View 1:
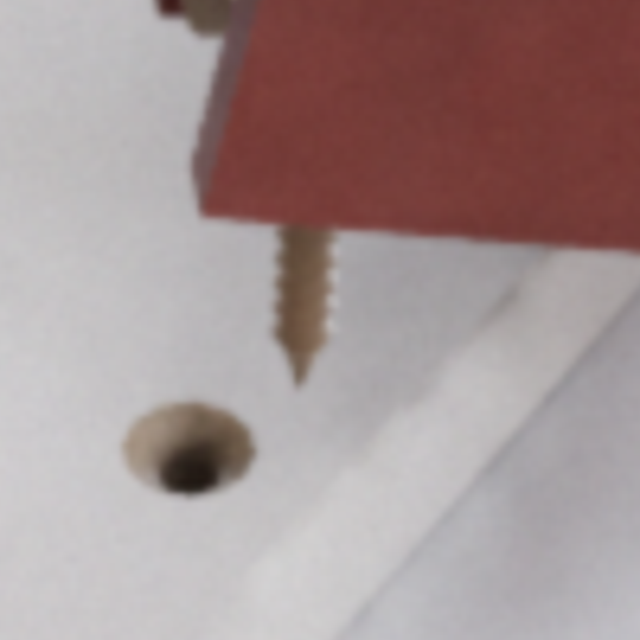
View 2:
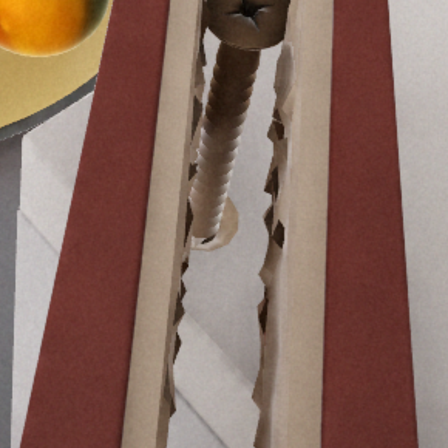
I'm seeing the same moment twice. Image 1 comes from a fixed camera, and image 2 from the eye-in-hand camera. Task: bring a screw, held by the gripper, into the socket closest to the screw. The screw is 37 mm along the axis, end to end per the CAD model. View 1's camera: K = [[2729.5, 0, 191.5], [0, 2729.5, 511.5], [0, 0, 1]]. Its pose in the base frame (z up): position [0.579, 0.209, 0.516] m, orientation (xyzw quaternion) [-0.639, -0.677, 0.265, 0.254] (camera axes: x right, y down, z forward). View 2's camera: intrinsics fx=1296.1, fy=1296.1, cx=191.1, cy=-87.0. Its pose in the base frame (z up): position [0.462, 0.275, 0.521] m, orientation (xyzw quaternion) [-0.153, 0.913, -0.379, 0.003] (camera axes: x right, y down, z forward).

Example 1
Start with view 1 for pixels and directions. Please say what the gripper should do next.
Shift the screw 6.2 mm left. Then slide it straight in.
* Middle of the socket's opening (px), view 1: (188, 448)
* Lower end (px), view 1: (298, 391)
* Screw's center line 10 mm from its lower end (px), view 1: (305, 258)
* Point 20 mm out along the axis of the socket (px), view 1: (190, 182)
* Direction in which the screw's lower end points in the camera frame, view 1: [-0.01, 0.68, 0.73]
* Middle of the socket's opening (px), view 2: (202, 217)
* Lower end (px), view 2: (195, 247)
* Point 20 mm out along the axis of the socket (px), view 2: (227, 104)
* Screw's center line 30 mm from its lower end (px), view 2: (237, 60)
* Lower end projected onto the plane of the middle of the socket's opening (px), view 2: (190, 270)
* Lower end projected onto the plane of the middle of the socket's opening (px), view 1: (296, 447)
